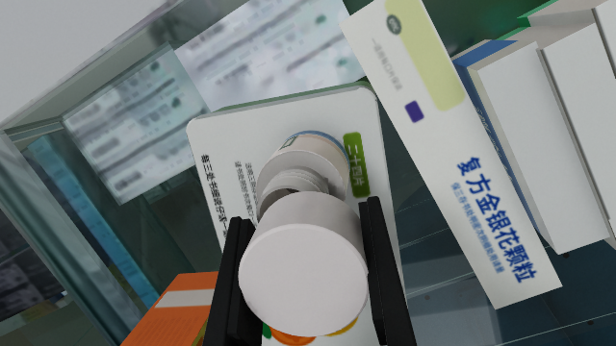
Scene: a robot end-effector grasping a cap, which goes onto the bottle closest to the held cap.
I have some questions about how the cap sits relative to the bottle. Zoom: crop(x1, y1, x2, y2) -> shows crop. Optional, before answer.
crop(200, 150, 380, 330)
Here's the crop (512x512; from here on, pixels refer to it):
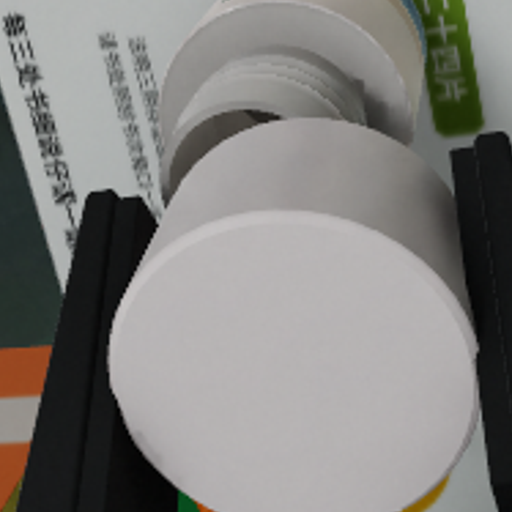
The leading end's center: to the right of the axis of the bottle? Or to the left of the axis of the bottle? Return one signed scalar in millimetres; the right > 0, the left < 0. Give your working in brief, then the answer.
Leading end at [315, 262], bottle at [252, 190]
Gap along the axis ≈ 8.0 mm
Pushed straight on, it lands at [324, 232]
Its miss has a component of 82.3 px to the right
Scale that way ≈ 7.39 px/mm
Offset = 82.3 / 7.39 = 11.1 mm
=> 11.1
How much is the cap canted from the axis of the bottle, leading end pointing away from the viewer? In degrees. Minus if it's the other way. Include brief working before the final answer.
If it were straight, the cap would be seen about 31° from end-on
It's seen about 30° from end-on
Its rear end leans 31 - 30 = 1° toward the viewer, so its leading end points away from the viewer
=> 1
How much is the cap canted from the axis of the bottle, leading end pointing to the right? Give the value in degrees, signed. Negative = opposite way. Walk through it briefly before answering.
Leading end at [315, 262]
20 mm back along its center line: [298, 350]
If it were straight, that would be at [289, 350]
The difference has a component of 8.2 px to the right
At about 8.96 px/mm, that's 8.2 / 8.96 = 0.9 mm
Its rear end leans asin(0.9 / 20) = 3° that way, so its leading end points to the left
=> -3
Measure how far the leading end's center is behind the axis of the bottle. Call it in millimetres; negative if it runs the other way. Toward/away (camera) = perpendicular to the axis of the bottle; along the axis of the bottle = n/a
2.2
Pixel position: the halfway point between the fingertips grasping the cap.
[311, 218]
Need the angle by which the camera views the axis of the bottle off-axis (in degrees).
28°
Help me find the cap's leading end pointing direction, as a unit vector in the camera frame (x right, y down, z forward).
[0.10, -0.32, 0.94]
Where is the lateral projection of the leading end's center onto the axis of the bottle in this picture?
[240, 217]
